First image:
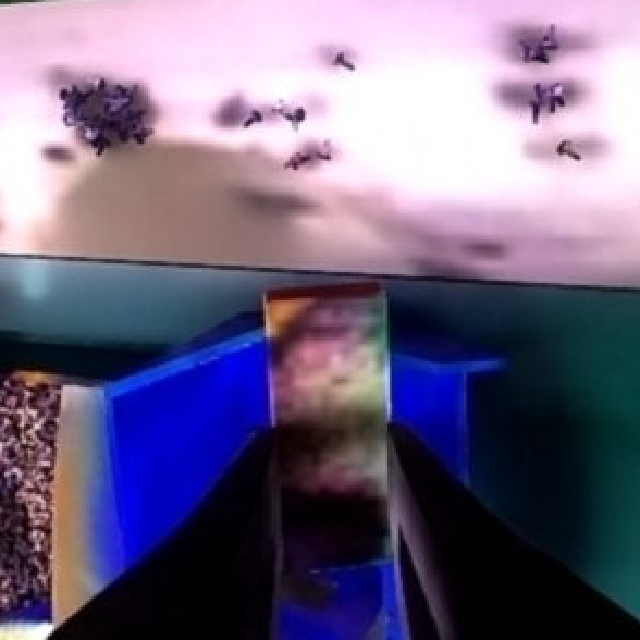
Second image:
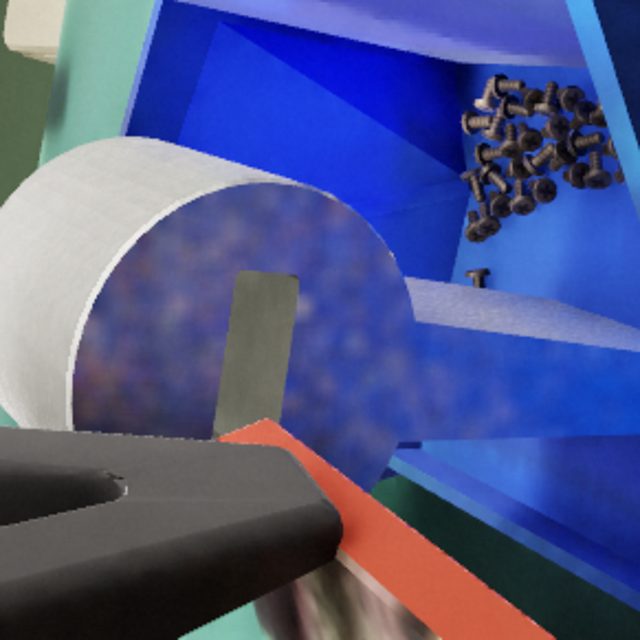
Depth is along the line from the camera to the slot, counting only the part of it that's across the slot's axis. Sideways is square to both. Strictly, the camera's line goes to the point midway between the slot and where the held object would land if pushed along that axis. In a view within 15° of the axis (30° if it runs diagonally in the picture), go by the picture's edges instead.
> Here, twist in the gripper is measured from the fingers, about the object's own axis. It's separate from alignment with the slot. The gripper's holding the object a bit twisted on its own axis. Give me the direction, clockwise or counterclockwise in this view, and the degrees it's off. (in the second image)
Counterclockwise, 6°
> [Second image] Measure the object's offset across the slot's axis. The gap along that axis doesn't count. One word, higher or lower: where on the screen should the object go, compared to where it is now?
higher
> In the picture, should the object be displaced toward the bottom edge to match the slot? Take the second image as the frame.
No
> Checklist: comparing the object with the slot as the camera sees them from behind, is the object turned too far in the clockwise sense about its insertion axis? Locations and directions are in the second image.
No
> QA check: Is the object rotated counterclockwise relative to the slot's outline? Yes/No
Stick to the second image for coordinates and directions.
Yes
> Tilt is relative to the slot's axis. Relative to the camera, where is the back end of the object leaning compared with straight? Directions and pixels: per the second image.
Toward the camera
